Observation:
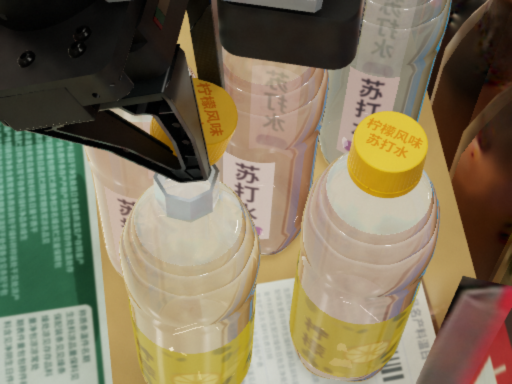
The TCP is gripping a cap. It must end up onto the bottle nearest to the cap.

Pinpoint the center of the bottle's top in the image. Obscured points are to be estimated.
[186, 174]

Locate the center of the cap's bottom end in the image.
[188, 134]

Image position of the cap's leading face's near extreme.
[189, 169]

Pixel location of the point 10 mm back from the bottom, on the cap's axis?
[194, 121]

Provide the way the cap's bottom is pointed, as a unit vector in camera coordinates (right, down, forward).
[-0.30, 0.45, 0.84]

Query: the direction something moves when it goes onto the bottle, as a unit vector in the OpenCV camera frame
[-0.03, 0.52, 0.85]

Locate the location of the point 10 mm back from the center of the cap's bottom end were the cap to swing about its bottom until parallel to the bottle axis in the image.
[187, 120]

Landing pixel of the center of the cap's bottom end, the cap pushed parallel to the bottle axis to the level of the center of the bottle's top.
[188, 142]

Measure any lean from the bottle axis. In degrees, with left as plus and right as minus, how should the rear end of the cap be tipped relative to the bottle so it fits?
+15.3°

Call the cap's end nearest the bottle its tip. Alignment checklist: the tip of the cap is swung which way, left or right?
left

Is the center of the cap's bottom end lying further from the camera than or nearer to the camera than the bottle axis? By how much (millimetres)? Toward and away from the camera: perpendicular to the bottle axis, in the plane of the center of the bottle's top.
14.9 mm further

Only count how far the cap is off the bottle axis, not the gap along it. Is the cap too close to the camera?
No.

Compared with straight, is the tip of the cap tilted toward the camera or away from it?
The tip is tilted 4.6° away from the camera.

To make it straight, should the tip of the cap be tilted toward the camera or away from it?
The tip should be tilted 4.6° toward the camera.
